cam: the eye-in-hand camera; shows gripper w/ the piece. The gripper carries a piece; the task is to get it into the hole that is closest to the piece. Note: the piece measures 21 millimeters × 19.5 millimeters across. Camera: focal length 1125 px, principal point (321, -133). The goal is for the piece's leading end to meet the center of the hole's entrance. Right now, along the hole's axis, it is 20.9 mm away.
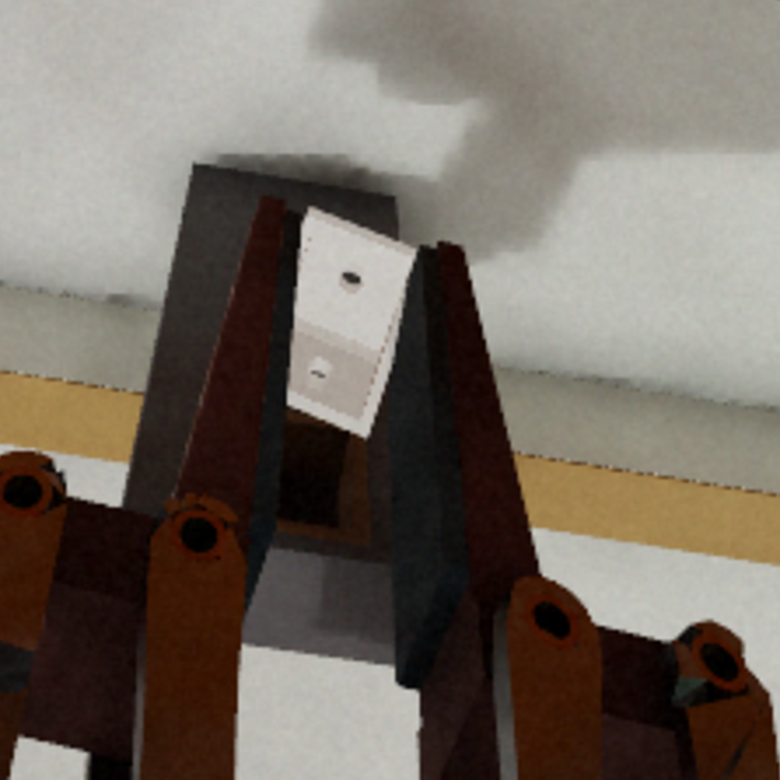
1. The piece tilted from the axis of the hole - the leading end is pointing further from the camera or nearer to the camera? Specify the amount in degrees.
0 deg

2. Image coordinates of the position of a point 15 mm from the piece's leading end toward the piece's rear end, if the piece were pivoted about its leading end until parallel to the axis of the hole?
(336, 295)

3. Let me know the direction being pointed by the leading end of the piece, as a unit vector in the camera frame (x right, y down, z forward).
[-0.27, 0.92, 0.29]

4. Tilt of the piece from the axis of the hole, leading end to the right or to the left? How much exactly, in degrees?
5 deg left

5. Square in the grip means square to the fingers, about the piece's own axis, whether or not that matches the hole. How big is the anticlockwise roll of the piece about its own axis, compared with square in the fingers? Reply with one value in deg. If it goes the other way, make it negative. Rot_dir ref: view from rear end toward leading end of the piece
-12

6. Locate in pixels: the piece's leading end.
(319, 371)

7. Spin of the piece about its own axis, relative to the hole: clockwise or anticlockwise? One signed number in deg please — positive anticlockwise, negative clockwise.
-14

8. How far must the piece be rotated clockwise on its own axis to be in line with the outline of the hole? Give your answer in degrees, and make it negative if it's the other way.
-14

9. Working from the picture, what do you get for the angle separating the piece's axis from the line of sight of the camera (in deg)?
50

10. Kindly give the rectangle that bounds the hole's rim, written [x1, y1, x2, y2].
[215, 411, 354, 530]

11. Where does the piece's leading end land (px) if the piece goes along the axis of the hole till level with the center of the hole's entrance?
(296, 472)

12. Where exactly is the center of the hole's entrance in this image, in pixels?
(287, 467)

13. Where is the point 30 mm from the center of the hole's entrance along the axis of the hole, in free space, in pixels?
(319, 321)

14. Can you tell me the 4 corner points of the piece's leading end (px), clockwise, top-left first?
(276, 311), (389, 358), (367, 438), (242, 385)

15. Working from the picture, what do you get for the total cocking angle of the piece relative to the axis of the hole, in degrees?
5
